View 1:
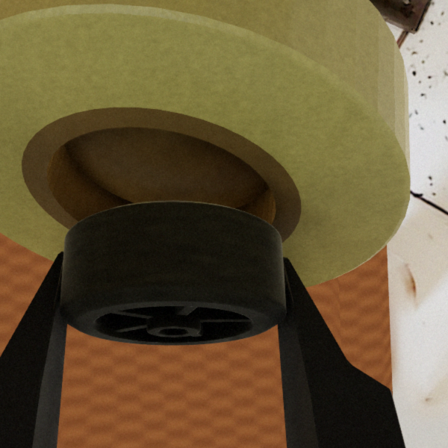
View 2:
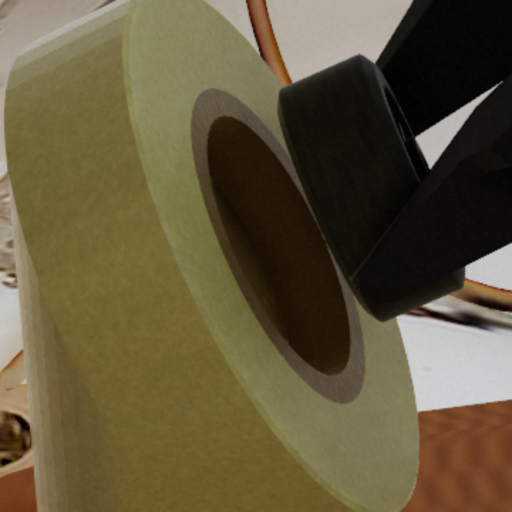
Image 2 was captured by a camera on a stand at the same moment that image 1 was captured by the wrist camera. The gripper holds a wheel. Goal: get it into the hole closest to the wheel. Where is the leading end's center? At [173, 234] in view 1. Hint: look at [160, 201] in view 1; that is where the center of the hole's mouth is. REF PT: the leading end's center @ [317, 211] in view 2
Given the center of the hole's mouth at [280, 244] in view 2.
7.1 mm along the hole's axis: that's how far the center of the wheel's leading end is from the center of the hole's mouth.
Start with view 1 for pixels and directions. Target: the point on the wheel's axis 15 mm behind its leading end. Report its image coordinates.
[173, 310]
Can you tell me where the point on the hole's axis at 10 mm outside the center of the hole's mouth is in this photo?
[151, 245]
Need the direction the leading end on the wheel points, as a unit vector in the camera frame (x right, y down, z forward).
[-0.01, -0.94, 0.35]
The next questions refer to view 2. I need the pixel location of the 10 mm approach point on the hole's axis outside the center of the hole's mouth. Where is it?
[334, 219]
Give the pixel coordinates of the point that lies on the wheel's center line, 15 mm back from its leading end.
[403, 174]
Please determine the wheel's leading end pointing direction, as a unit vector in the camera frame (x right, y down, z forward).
[-0.91, 0.40, 0.12]
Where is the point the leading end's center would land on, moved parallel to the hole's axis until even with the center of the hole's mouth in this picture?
[279, 229]
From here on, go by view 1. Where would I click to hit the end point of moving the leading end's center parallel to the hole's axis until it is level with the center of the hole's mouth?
[179, 203]
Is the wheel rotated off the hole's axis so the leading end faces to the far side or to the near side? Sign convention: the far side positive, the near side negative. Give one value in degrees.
-6
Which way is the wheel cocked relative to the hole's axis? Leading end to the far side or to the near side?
Near side
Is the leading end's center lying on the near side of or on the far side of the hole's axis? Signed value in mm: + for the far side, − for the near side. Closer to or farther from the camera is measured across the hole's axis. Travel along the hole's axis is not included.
-1
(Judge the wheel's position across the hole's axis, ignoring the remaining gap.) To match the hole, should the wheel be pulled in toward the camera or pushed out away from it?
Pushed out
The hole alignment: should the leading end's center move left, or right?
Left
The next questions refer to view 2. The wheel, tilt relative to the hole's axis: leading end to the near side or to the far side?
Near side
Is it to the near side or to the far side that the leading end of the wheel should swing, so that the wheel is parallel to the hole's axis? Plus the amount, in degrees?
Far side, 12°
